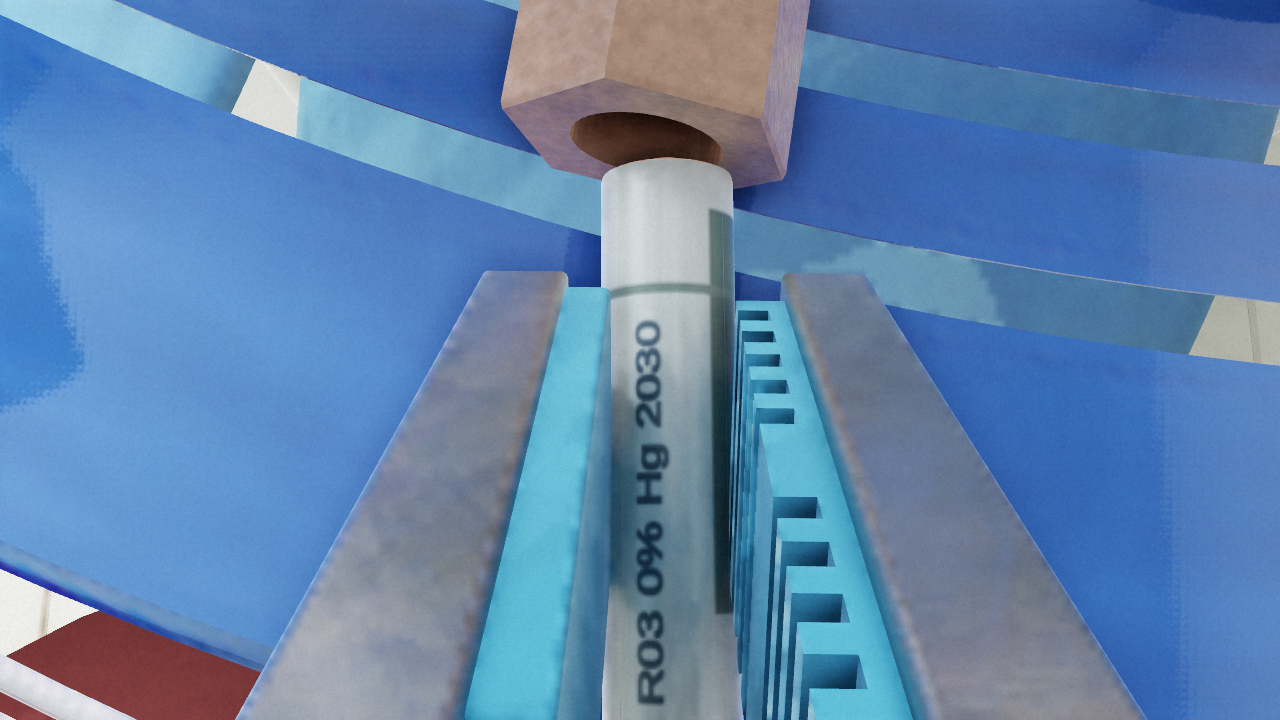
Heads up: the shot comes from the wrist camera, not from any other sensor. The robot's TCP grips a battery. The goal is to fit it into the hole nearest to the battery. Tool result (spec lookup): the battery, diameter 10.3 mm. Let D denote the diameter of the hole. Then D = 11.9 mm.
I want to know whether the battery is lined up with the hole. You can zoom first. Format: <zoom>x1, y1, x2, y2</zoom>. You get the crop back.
<zoom>390, 0, 1090, 700</zoom>
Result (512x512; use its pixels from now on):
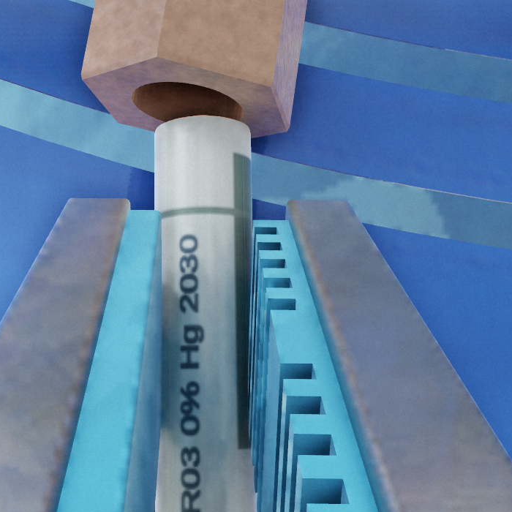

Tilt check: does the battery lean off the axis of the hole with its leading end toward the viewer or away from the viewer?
Toward

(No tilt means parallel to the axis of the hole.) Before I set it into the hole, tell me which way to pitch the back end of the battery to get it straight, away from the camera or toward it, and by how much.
Toward the camera by 3°

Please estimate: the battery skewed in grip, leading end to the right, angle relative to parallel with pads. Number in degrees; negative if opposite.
-1

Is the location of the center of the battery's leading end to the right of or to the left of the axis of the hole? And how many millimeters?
1.8 mm right

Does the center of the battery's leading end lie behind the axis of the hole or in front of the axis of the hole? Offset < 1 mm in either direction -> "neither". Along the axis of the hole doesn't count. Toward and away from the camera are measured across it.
Behind

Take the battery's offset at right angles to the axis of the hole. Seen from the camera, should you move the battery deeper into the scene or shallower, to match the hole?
Shallower

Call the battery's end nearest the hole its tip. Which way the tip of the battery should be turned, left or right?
It should be turned to the right.

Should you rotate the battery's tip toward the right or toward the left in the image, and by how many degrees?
Toward the right, 9°
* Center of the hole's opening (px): [187, 106]
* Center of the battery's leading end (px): [202, 119]
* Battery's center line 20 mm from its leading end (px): [204, 305]
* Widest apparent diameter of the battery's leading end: 94 px
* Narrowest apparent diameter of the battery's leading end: 30 px
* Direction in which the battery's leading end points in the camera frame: [-0.01, -0.99, 0.15]
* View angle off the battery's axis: 72°
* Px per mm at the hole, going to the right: 9.5
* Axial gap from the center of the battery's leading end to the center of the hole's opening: 0.5 mm
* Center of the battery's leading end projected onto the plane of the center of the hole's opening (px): [203, 115]
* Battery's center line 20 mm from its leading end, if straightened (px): [172, 301]
